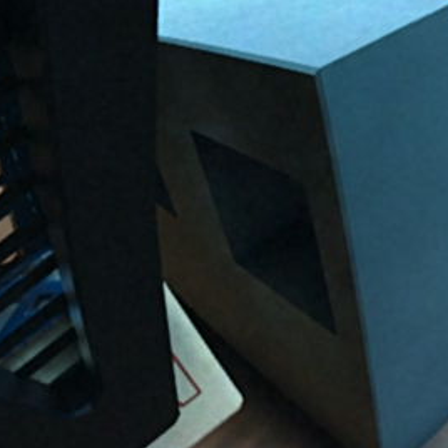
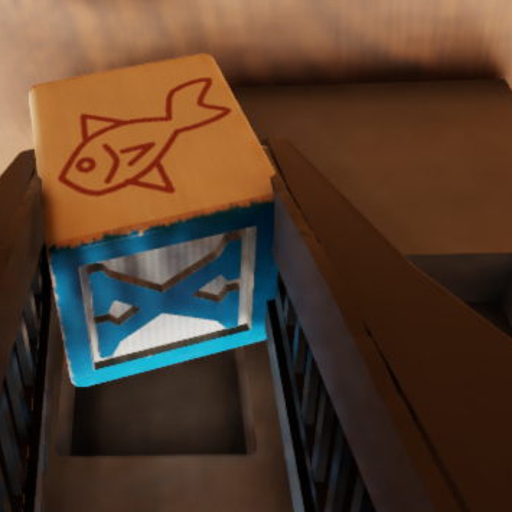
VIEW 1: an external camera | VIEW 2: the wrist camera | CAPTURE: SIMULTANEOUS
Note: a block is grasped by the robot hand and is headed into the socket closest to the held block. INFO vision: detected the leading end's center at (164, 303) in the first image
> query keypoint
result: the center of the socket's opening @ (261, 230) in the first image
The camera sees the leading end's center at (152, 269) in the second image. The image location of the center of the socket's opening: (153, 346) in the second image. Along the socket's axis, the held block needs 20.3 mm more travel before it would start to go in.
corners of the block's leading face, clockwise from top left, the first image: (92, 212), (147, 252), (249, 404), (175, 335)
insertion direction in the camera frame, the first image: [0.79, -0.48, 0.40]
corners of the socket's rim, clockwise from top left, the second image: (71, 262), (232, 258), (258, 454), (54, 456)
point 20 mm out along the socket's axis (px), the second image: (149, 285)
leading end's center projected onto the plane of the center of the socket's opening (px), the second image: (156, 332)
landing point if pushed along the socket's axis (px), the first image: (262, 239)

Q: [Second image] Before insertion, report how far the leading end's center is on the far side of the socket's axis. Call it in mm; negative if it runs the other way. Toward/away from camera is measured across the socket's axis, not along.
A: 2.2

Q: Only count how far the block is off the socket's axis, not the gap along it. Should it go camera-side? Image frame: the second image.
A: Yes.

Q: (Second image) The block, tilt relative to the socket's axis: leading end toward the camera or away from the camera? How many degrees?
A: toward, 5 degrees

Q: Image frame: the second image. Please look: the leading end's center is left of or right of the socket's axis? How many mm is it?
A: right, 0.7 mm

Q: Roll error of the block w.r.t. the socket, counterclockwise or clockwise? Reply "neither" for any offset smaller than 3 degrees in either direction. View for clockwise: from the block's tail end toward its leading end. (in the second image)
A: counterclockwise

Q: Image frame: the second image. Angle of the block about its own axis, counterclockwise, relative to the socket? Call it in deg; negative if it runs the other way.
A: 13

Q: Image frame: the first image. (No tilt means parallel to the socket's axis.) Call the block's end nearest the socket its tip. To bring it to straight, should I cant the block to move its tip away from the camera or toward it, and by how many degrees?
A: Tip away from the camera, 3°

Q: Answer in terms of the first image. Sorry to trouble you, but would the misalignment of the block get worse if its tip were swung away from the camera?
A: No
